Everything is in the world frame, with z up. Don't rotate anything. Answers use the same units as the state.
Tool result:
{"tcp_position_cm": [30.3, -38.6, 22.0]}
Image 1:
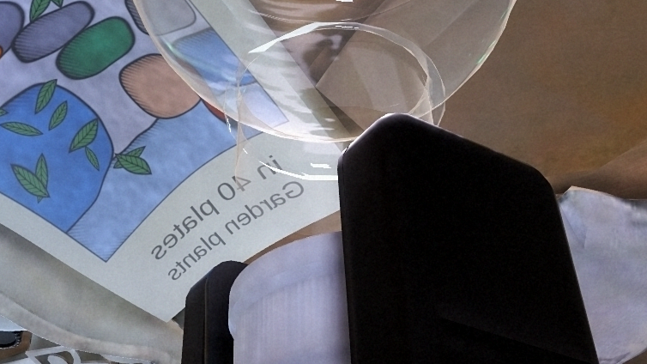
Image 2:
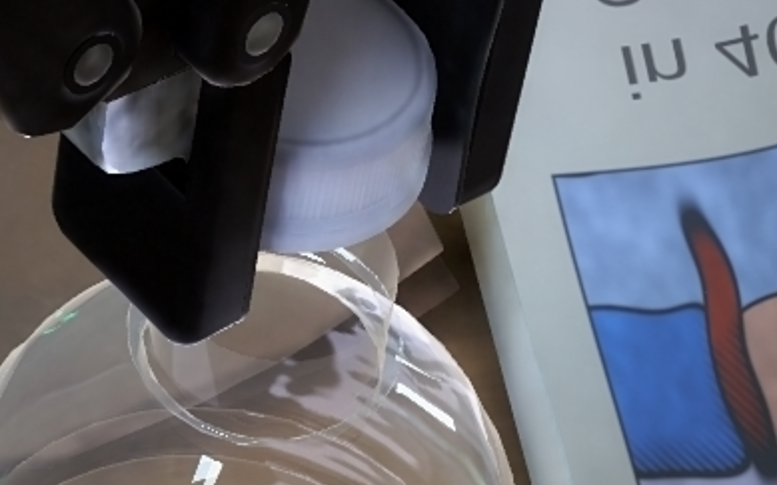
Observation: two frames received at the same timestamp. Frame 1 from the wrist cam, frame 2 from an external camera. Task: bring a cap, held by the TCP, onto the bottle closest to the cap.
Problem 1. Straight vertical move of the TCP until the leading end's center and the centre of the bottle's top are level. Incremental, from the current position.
[0.0, 0.0, -2.4]
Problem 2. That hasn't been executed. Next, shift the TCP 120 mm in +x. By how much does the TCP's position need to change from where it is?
[12.0, 0.0, 0.0]
